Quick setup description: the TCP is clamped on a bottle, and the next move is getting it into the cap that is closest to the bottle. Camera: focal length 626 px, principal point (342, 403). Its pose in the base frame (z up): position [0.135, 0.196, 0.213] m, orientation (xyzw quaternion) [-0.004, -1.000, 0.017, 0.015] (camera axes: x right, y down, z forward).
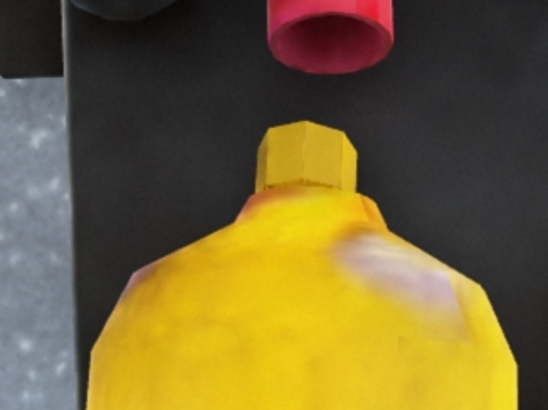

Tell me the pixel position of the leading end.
(307, 150)

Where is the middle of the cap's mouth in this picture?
(330, 44)

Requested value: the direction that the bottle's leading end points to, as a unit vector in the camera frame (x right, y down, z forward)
[0.04, -0.99, 0.16]

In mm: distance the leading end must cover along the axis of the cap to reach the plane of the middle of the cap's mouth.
17.7 mm

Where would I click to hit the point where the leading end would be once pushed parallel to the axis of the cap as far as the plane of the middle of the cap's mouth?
(306, 34)

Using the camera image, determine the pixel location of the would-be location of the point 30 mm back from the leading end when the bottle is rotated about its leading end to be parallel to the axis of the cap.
(309, 343)

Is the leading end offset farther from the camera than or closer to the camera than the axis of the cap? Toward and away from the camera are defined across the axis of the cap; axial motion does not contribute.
Closer

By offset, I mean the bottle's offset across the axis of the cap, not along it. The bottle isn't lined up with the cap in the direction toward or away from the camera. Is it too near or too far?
Too near

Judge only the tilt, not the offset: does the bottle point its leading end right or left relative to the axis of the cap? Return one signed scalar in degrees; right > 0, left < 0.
3

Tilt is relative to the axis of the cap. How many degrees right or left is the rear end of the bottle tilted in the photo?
3° left.

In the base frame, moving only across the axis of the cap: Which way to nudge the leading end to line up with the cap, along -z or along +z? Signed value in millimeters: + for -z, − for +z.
2.9

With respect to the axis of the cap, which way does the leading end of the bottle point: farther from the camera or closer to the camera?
Farther

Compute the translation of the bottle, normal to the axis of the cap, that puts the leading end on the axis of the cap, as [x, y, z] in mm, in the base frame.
[-3.7, -0.2, -2.9]

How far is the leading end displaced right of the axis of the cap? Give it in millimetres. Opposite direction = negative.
-3.7

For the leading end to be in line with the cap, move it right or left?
Right

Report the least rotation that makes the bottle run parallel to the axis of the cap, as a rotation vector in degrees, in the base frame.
[-12, 0, 3]

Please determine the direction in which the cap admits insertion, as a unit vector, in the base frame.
[0.00, -1.00, 0.08]
